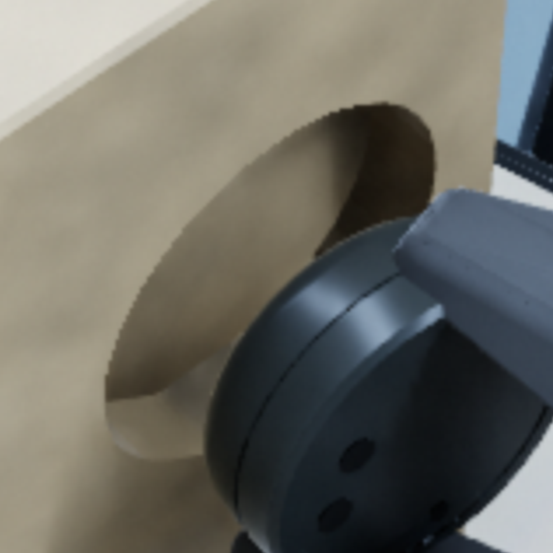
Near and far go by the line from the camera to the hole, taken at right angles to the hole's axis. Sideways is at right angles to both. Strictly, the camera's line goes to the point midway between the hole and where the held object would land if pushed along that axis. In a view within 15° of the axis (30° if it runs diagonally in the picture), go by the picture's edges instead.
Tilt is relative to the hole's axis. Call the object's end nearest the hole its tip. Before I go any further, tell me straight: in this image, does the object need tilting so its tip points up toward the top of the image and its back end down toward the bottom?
No

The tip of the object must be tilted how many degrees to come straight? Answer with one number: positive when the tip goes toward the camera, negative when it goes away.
+5°
